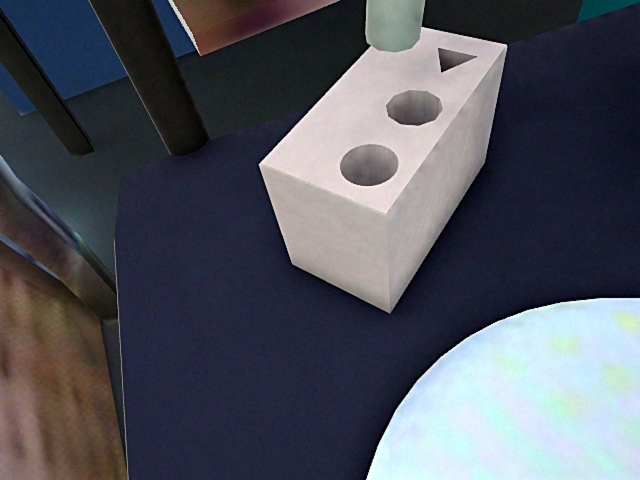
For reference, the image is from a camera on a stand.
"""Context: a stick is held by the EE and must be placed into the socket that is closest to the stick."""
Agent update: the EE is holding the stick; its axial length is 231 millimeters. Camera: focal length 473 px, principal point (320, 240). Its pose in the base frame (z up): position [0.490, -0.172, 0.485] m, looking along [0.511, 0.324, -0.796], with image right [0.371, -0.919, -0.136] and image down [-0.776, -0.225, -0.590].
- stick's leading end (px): (392, 36)
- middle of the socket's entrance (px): (414, 107)
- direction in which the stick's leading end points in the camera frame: [0.04, 0.56, 0.83]
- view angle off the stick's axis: 57.5 degrees
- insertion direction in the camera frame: [0.14, 0.59, 0.80]
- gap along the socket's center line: 21.4 mm
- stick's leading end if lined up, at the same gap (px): (415, 33)
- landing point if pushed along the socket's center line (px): (393, 109)
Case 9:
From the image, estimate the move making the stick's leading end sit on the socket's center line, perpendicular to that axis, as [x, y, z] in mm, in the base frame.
[1.9, -5.2, 0.0]
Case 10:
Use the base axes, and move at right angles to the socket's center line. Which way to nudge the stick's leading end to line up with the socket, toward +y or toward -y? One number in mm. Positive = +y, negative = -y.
-5.2
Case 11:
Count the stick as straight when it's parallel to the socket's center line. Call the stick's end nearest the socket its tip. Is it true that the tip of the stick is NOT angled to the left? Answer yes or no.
no
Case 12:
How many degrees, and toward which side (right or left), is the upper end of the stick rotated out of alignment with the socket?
5.6° to the right
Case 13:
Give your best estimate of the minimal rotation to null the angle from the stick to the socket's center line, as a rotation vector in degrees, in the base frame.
[-6, 0, 0]
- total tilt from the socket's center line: 5.9 degrees
